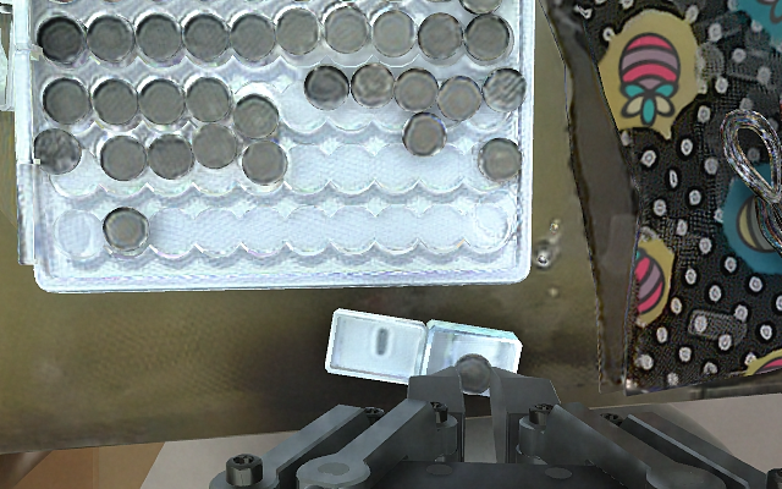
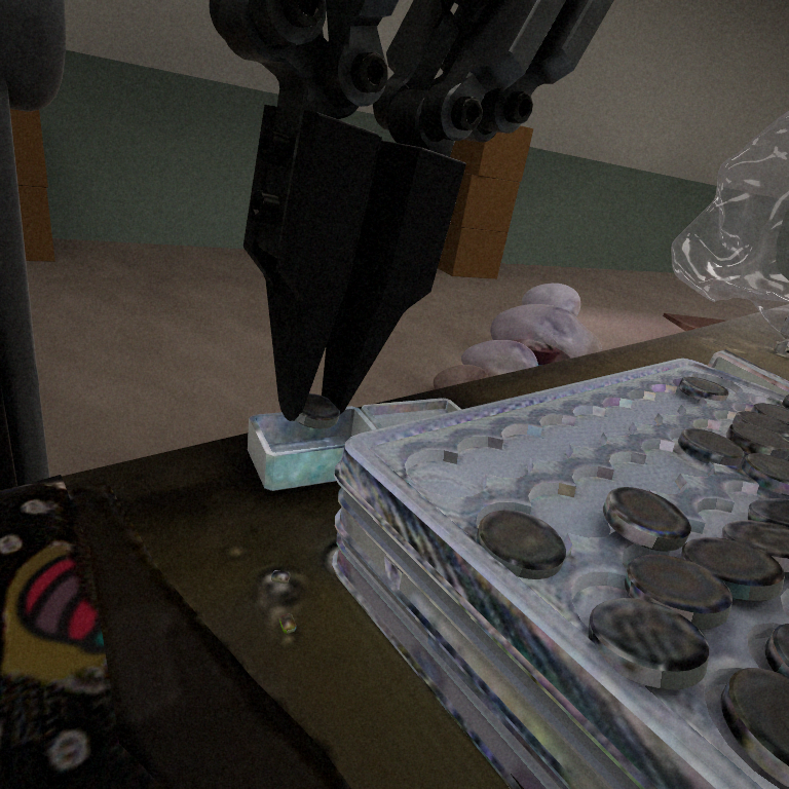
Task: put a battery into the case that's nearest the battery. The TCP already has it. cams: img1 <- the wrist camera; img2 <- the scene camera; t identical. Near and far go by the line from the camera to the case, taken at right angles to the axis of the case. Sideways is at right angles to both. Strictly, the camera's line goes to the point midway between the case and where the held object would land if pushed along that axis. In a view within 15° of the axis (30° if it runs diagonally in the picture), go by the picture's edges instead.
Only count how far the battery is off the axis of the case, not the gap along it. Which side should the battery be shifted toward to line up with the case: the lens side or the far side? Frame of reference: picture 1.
the lens side
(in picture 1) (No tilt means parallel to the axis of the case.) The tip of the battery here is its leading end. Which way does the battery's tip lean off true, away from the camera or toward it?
Away
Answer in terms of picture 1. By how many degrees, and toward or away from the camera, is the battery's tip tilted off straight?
8 degrees, away from the camera.
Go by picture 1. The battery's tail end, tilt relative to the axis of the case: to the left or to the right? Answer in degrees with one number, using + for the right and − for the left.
-3
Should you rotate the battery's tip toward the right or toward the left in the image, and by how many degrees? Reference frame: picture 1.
Toward the left, 3°
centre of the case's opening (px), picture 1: [471, 363]
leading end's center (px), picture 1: [472, 372]
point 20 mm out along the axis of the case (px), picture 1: [482, 385]
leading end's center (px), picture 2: [312, 417]
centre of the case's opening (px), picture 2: [317, 428]
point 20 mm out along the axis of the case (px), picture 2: [326, 346]
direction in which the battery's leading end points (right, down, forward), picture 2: [-0.30, 0.86, 0.42]
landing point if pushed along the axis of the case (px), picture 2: [311, 424]
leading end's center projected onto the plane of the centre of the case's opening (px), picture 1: [471, 370]
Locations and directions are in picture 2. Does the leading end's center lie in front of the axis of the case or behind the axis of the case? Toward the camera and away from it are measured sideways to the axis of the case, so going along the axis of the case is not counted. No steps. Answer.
behind
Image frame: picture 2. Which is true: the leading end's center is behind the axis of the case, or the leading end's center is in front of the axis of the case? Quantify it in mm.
behind, 2 mm
